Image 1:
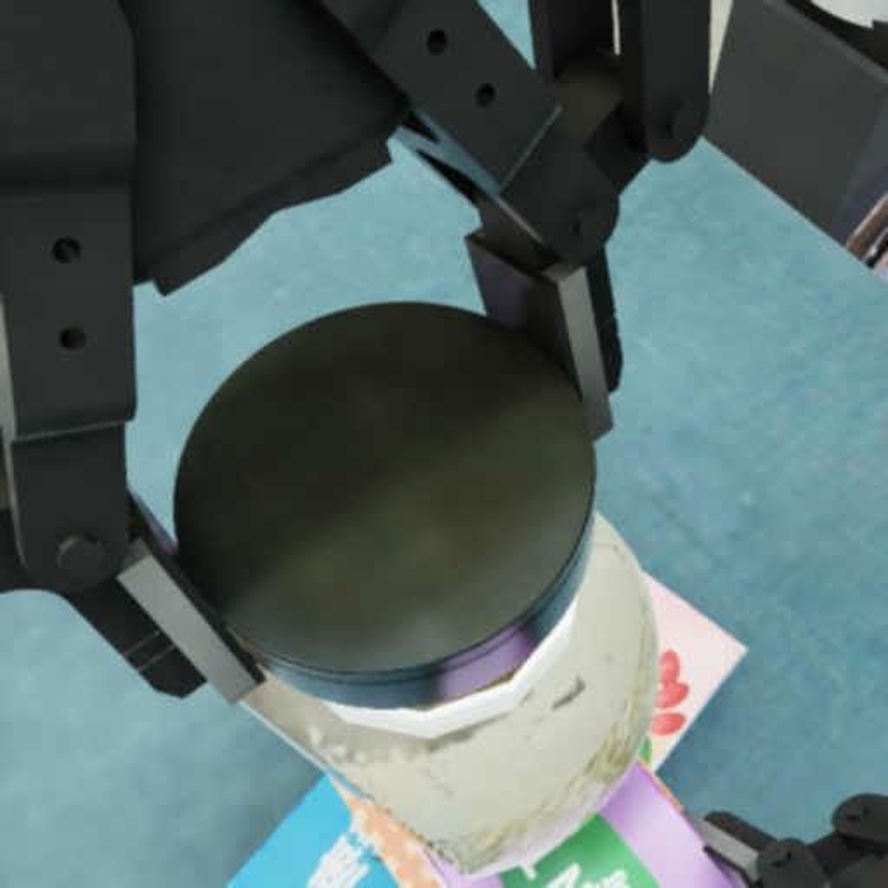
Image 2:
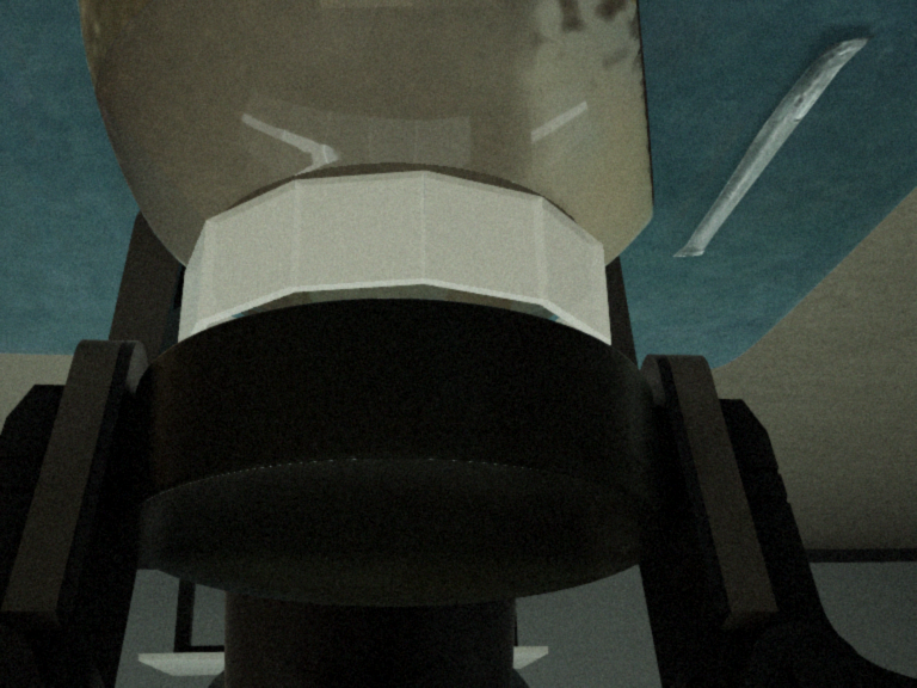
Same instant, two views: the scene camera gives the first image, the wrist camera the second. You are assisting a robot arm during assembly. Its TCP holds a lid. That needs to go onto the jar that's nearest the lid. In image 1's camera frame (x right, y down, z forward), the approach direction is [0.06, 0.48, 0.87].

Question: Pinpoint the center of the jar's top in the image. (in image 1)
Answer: (415, 548)
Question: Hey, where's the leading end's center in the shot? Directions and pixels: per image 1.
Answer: (397, 515)
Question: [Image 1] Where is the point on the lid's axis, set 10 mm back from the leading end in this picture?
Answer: (387, 486)
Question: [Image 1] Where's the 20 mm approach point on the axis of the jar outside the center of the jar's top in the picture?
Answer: (404, 498)
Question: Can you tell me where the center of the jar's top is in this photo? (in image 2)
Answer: (398, 375)
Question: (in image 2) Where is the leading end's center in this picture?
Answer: (398, 420)
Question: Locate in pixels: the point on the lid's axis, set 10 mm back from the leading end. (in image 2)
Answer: (397, 494)
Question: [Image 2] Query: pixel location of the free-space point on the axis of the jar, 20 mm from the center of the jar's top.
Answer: (398, 521)
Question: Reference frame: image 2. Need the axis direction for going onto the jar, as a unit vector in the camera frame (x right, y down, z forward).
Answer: [-0.03, -0.92, 0.38]
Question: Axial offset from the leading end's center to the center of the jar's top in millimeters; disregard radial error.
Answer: 8 mm
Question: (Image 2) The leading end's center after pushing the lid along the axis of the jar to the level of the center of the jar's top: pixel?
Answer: (397, 365)
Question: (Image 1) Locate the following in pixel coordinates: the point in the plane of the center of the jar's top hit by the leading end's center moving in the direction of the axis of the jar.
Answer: (402, 533)
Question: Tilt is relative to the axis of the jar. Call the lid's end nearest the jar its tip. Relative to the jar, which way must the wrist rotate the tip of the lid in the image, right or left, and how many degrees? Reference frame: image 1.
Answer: Left, 2.5 degrees
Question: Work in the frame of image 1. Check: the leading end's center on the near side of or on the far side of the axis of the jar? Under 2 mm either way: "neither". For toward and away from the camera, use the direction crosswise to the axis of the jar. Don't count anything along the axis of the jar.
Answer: Far side
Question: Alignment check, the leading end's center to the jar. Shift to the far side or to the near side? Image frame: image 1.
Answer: Near side
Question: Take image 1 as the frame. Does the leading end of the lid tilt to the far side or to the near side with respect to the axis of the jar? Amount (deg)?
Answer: 3.5 degrees to the near side
